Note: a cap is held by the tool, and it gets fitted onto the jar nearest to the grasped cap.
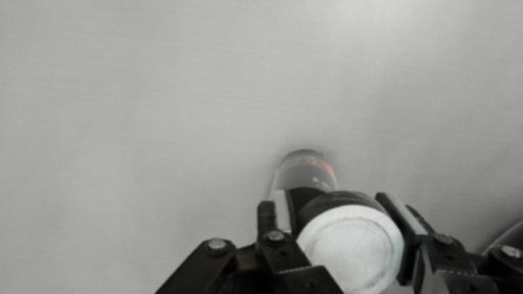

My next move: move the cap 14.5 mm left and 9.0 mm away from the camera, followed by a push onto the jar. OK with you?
Not yet. Tilt the cap's back end 7.7° left and 7.7° toward the camera, pivoting on its leading end. Then make that move, and slide it straight on.
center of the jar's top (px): (304, 227)
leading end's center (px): (340, 238)
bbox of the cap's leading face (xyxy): [288, 190, 391, 281]
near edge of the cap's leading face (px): (337, 190)
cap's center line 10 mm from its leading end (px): (346, 253)
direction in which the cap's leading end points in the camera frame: [-0.04, -0.32, 0.95]
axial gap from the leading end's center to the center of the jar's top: 33.2 mm
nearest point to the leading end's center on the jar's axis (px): (304, 261)
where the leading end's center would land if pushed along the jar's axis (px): (333, 207)
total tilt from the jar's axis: 10.8°
